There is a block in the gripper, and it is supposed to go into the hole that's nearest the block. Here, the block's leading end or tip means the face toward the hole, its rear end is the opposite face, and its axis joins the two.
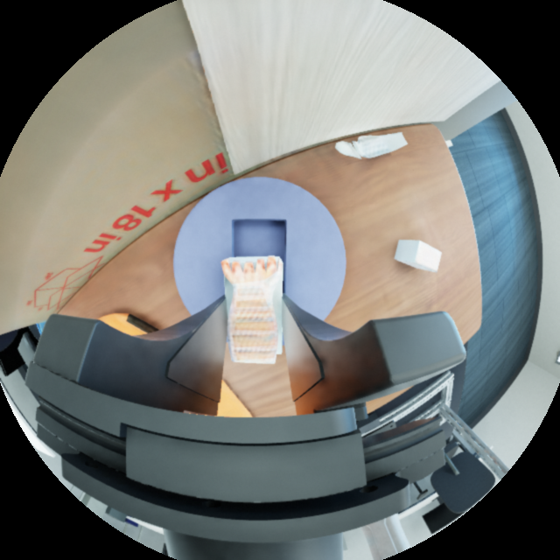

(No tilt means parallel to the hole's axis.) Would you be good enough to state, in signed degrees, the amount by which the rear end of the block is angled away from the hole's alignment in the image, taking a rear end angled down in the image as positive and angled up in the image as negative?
+4°
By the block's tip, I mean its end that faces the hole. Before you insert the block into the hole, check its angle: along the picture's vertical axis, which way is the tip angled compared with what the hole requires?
Up
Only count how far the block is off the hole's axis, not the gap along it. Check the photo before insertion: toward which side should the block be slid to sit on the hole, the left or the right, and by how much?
The right, 3 mm
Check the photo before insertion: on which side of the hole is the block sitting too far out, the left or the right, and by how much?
The left, 3 mm
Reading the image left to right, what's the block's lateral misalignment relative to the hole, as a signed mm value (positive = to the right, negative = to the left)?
-3 mm
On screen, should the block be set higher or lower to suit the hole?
higher
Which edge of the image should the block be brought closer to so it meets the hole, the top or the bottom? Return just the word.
top
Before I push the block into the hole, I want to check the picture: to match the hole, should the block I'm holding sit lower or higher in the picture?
higher
